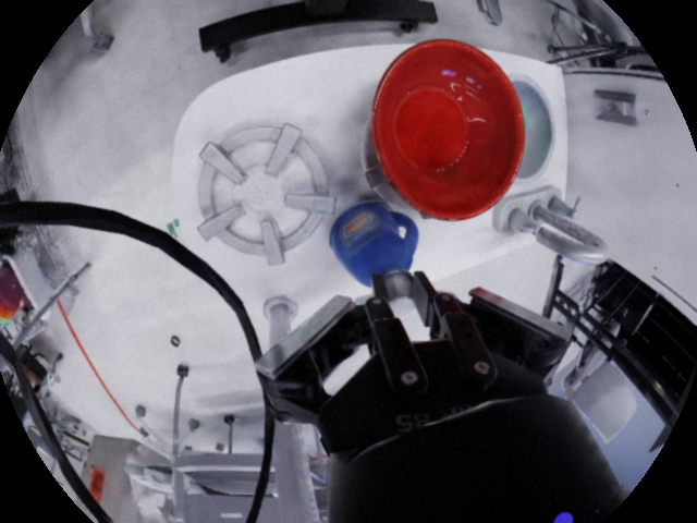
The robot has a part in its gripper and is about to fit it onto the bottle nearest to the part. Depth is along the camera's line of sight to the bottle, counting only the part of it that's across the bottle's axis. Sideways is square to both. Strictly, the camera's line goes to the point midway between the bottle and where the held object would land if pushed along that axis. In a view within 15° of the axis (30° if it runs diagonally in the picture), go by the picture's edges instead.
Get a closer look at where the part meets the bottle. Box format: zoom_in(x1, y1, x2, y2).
zoom_in(330, 220, 440, 330)
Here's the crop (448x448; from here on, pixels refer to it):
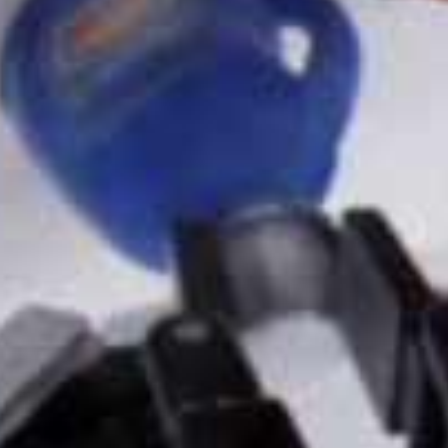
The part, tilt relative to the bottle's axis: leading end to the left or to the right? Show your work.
Leading end at (267, 252)
20 mm back along its center line: (283, 335)
If it were straight, that would be at (312, 317)
The difference has a component of 33.8 px to the left
At about 6.24 px/mm, that's 33.8 / 6.24 = 5.4 mm
Its back end leans asin(5.4 / 20) = 16° that way, so its leading end points to the right
Final answer: Right
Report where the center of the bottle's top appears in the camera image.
(242, 209)
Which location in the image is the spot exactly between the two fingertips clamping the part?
(273, 264)
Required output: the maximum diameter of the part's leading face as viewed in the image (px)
149
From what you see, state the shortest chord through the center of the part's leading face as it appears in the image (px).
109
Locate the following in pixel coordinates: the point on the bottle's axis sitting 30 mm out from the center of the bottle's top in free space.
(307, 301)
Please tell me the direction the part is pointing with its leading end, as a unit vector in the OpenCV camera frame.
[0.01, -0.61, 0.79]
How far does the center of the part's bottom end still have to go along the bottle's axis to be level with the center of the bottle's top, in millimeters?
11.4 mm
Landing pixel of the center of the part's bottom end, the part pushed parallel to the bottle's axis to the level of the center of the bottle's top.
(245, 219)
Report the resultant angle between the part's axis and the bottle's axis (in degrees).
16
